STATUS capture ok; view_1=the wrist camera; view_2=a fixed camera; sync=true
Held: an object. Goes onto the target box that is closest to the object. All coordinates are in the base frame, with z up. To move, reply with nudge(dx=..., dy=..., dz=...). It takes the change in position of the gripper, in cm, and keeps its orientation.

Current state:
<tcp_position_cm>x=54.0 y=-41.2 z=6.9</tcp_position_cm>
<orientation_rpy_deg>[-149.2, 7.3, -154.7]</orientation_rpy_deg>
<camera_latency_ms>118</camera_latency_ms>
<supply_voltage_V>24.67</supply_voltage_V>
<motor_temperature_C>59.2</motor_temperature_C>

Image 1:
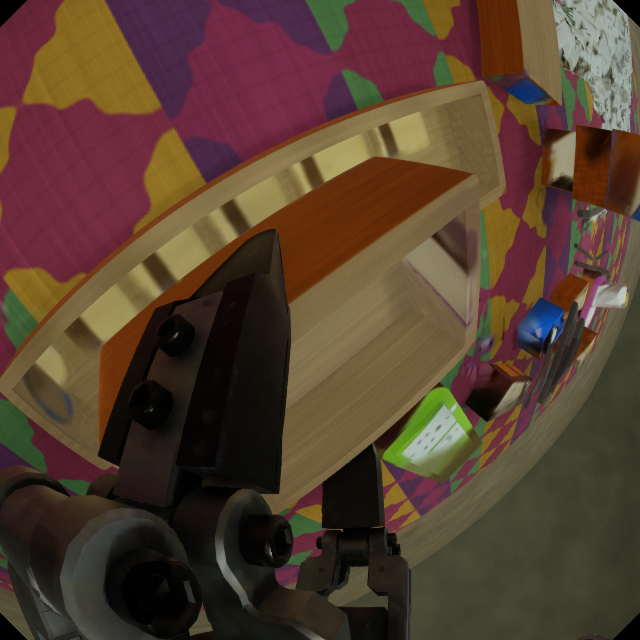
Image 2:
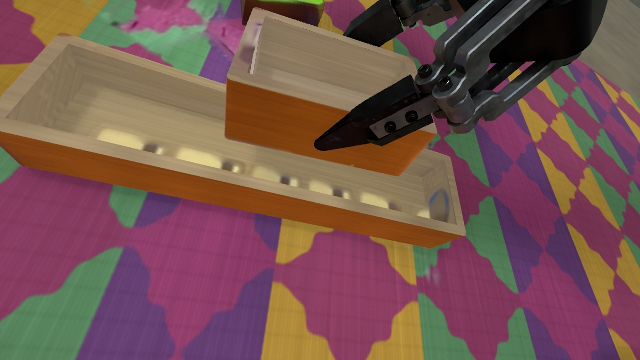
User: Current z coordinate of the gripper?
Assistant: 6.9 cm
